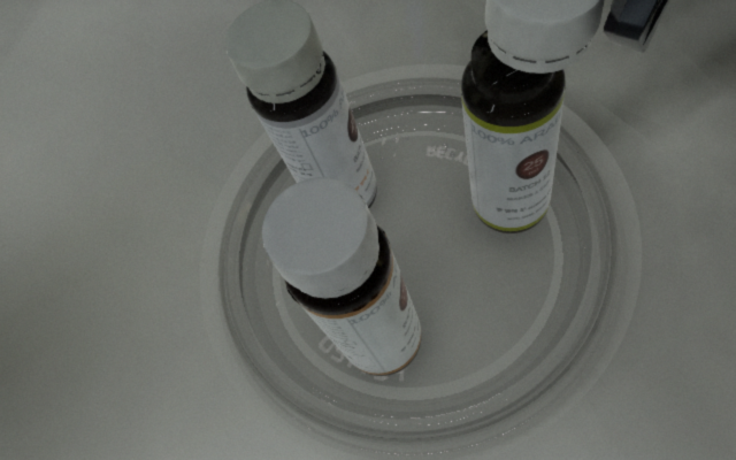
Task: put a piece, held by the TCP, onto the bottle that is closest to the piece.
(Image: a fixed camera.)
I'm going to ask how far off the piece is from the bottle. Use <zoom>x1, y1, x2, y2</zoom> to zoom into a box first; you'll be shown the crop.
<zoom>410, 0, 660, 250</zoom>
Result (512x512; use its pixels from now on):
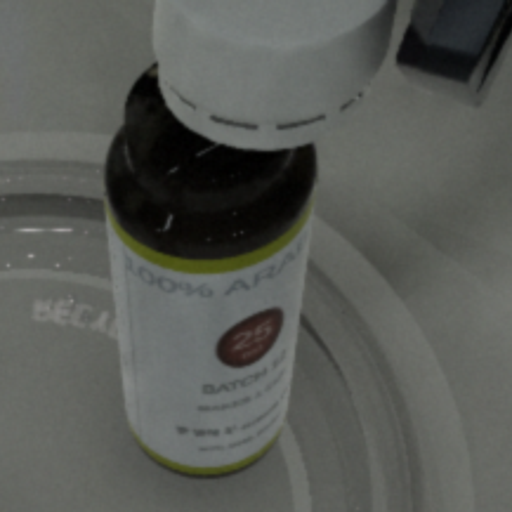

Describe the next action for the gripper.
Swing the piece's upper end 3.1 deg left and 2.2 deg toward the camera, pivoting on its leading end. Move the piece 5 mm left and 3 mm away from the camera. Then slide it straight on.

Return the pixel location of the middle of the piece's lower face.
[263, 72]

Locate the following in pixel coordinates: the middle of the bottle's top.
[209, 108]

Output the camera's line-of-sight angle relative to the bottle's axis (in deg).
41.7 deg

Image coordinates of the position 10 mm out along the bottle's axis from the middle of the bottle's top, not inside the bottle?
[210, 39]

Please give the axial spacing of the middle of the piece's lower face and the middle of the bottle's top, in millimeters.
9 mm

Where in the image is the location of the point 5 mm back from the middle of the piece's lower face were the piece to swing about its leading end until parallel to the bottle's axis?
[266, 34]

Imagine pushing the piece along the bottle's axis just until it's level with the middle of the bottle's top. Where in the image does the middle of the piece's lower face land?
[259, 132]
